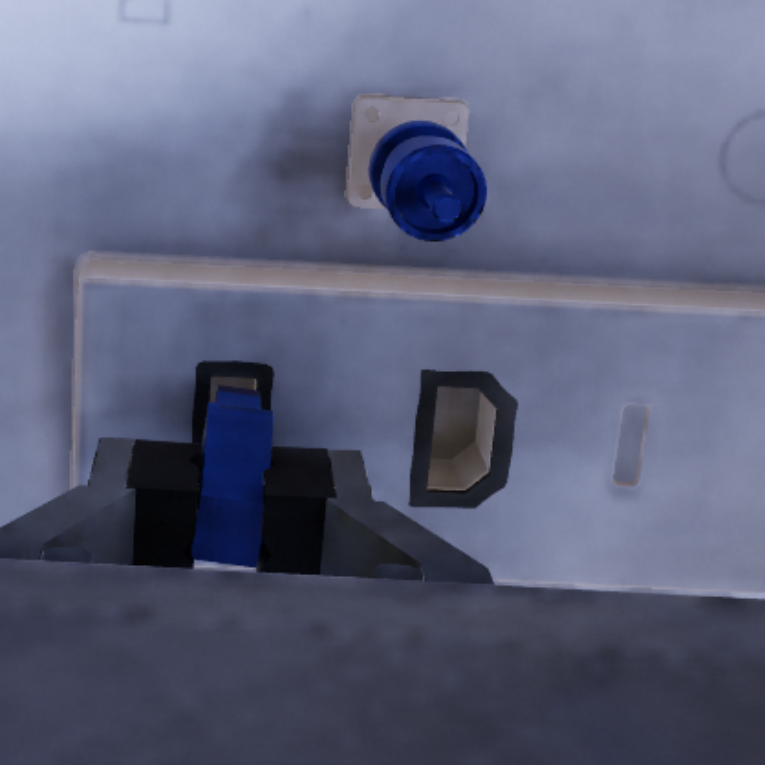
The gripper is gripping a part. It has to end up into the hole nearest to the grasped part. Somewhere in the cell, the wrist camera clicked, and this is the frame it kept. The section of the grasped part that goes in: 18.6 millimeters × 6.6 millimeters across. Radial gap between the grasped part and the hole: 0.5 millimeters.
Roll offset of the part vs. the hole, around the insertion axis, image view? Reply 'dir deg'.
cw 6
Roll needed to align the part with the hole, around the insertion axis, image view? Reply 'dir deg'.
ccw 6
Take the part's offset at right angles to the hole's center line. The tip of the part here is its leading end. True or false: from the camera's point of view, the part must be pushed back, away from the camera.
True
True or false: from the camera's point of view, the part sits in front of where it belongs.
True
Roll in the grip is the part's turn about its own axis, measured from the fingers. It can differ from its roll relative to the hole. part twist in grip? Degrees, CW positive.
+5°
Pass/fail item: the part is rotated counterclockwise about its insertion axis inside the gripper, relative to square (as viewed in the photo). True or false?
False
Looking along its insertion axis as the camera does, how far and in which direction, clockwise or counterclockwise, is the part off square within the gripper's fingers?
It's 5° clockwise off square in the fingers.
